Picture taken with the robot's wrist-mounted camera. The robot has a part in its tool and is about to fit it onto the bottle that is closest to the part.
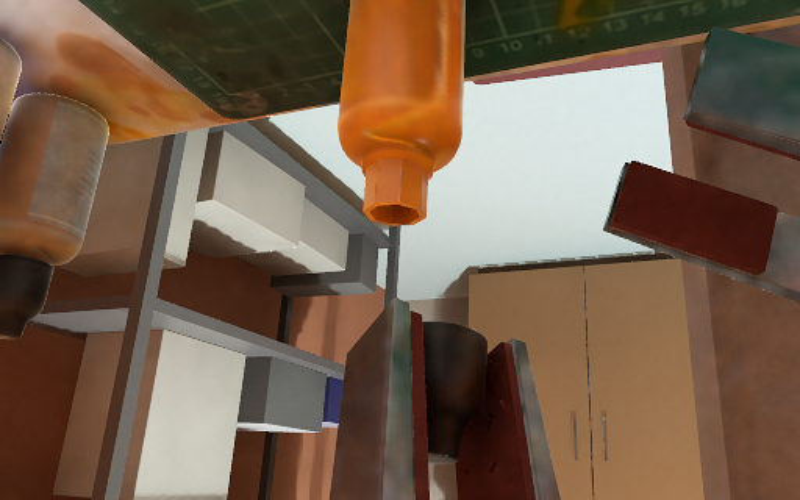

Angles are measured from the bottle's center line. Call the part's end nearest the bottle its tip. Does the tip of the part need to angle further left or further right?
Further left
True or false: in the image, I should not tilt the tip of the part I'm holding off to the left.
False
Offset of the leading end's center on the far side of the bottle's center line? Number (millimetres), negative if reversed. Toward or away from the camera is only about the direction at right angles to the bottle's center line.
-5.3
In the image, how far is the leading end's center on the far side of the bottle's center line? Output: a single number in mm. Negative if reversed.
-5.3
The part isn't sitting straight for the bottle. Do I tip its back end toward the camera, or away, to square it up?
Away
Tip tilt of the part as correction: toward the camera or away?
As correction, the tip should be tilted 10° toward the camera.
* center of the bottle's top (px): (394,214)
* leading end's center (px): (442,339)
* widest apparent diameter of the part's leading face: 92 px
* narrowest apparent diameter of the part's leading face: 34 px
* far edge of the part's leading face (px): (439,355)
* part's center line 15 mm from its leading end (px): (435,408)
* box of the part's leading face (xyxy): [396, 320, 487, 355]
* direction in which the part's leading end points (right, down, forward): [0.12, -0.86, 0.49]
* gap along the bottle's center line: 30.2 mm
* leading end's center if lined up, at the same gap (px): (386,341)
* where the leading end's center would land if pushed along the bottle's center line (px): (446,207)
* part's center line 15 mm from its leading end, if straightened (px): (439,411)
